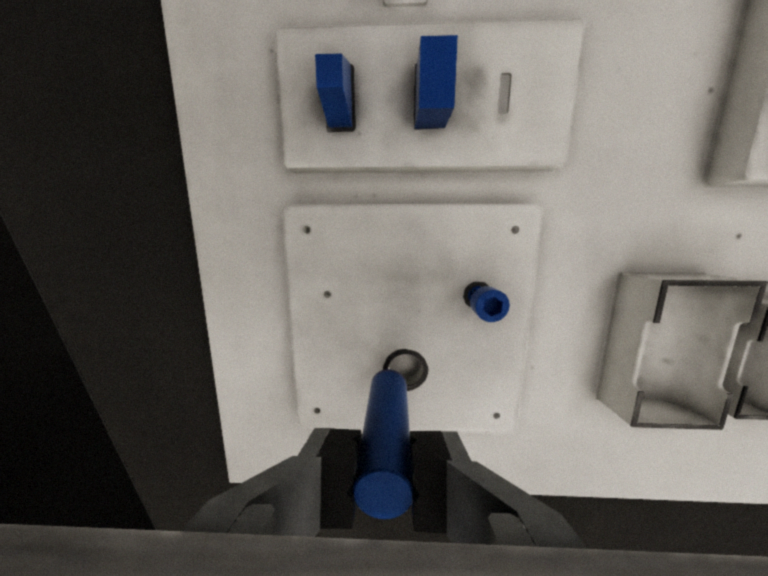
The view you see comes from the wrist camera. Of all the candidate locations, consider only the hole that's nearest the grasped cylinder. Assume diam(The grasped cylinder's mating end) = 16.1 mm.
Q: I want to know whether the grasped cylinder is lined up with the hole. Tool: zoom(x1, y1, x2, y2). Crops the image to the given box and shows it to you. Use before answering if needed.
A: zoom(290, 310, 500, 520)
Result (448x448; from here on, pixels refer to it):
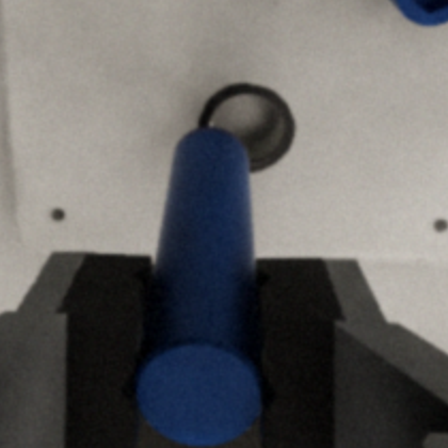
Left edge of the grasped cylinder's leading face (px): (172, 160)
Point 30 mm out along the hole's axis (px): (254, 217)
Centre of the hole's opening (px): (246, 129)
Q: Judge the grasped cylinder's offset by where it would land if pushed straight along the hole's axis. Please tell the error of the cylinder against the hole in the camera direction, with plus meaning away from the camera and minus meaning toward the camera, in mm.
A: +1.6 mm
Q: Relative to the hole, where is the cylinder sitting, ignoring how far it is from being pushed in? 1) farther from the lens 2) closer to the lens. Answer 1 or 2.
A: 1
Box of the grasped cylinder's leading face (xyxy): [172, 125, 248, 193]
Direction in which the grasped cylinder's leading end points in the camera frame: [0.05, -0.19, 0.98]
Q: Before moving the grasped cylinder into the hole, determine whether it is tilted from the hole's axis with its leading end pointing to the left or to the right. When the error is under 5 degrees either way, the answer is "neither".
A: neither
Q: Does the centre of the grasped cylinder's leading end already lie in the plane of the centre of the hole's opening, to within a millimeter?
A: No
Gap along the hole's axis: 9.8 mm
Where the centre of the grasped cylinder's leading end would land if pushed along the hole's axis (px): (211, 135)
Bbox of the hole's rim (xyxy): [209, 94, 284, 163]
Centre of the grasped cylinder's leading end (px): (210, 160)
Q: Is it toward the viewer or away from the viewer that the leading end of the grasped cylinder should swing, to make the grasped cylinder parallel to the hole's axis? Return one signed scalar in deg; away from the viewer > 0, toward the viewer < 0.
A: 0
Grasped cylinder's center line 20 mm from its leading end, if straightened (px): (208, 225)
